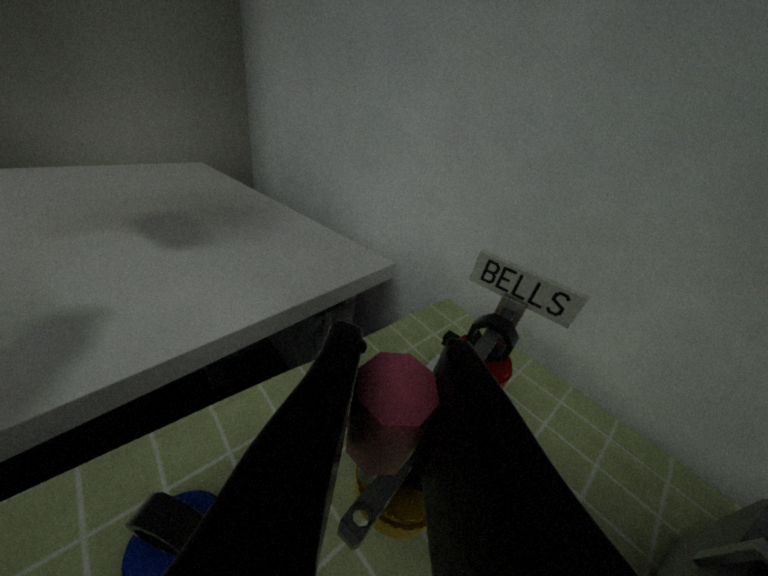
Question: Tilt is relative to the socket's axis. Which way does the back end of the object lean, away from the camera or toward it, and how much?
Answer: Toward the camera, 4 degrees.
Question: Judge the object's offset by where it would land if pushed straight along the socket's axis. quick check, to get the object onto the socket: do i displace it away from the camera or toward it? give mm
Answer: away from the camera, 2.0 mm
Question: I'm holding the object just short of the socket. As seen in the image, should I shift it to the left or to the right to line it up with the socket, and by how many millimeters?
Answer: To the right, 2.5 mm
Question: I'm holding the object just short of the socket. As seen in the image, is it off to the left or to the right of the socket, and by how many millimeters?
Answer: To the left, 2.5 mm
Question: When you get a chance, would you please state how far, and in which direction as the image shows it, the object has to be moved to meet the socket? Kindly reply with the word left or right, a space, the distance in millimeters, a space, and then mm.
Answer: right 2.5 mm
